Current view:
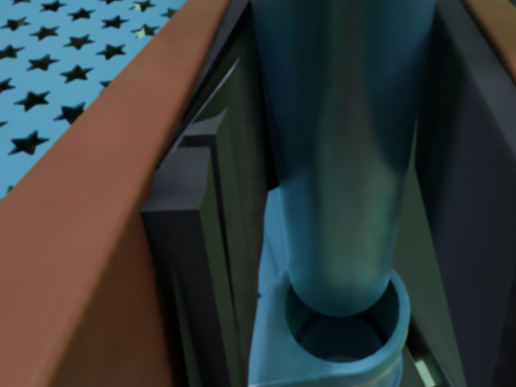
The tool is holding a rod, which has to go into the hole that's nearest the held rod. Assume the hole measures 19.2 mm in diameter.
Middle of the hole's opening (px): [342, 303]
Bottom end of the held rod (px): [339, 270]
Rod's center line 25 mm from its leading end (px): [341, 179]
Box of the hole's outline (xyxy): [285, 254, 398, 361]
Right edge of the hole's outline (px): [399, 304]
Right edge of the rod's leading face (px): [390, 270]
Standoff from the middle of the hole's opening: 2.7 mm
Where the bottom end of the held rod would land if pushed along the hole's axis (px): [339, 278]

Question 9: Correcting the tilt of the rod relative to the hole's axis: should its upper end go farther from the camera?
Yes

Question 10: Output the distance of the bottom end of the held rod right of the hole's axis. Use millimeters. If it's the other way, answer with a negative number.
-0.5

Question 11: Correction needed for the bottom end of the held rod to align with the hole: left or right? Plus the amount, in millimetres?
0.5 mm right

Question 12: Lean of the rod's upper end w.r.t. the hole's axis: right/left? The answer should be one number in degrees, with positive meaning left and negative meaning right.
0

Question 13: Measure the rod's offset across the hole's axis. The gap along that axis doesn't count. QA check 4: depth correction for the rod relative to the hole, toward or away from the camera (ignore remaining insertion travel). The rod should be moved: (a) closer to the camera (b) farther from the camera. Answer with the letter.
a
